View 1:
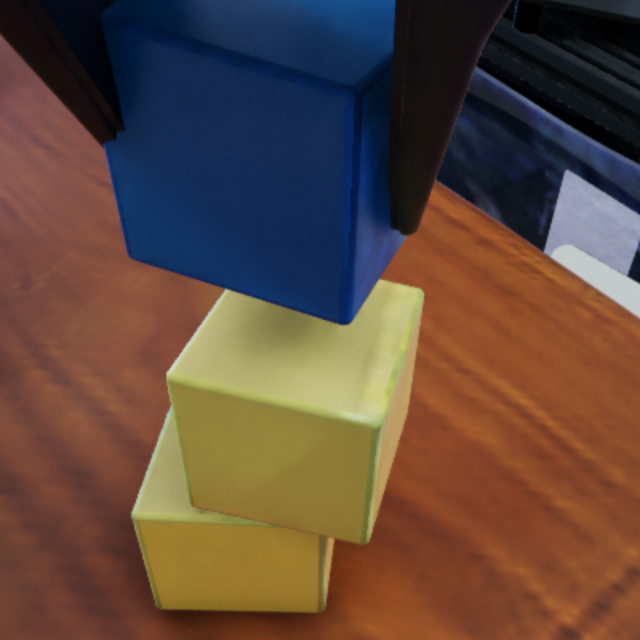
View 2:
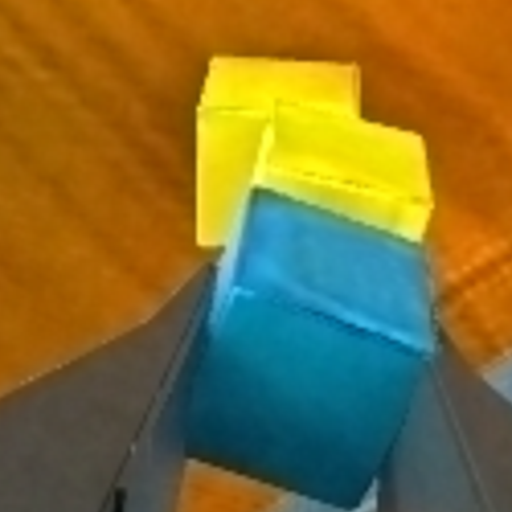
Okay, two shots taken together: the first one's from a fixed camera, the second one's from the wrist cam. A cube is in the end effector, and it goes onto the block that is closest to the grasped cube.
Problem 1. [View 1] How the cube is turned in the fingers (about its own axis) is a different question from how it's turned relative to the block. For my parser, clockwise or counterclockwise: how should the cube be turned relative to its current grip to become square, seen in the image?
counterclockwise
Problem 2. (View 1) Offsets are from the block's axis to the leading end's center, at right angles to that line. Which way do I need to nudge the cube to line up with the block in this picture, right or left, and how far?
Right, 2.0 mm
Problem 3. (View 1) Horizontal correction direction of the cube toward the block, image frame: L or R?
R
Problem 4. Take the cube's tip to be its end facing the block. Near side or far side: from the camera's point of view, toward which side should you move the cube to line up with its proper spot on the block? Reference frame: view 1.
Near side
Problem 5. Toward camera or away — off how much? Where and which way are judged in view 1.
3.3 mm away from the camera.
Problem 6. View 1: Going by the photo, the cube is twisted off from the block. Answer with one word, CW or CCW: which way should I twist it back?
CCW
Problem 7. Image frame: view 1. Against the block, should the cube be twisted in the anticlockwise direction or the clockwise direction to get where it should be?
anticlockwise
